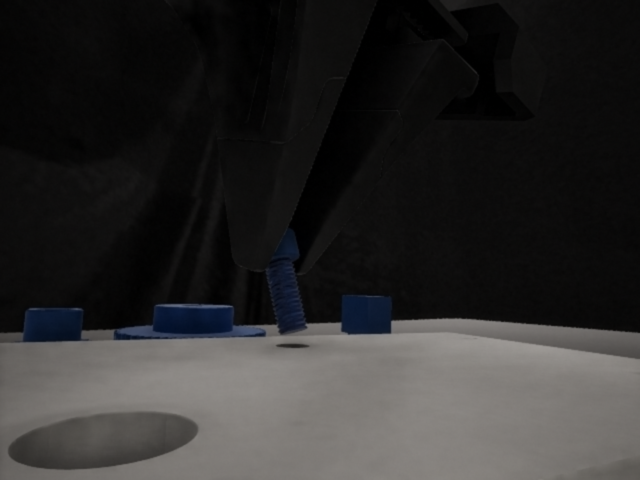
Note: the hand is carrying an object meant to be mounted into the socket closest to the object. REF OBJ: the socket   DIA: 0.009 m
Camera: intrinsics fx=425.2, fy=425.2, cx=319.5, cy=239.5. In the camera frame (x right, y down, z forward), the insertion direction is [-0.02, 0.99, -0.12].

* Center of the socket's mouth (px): (292, 345)
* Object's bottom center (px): (293, 331)
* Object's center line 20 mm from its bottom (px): (278, 262)
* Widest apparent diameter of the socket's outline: 33 px
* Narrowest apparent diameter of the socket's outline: 4 px
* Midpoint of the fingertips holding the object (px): (269, 270)
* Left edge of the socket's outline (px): (275, 345)
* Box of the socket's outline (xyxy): [276, 343, 309, 347]
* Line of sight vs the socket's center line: 83°
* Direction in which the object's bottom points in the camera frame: [0.23, 0.93, -0.29]
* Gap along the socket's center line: 3.6 mm
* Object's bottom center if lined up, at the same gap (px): (293, 331)
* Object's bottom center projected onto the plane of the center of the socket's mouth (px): (293, 345)
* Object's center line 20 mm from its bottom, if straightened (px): (295, 258)
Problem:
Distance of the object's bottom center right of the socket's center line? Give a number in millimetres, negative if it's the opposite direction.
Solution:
+0.1
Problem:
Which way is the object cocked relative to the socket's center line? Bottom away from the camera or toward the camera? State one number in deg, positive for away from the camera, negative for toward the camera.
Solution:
-11
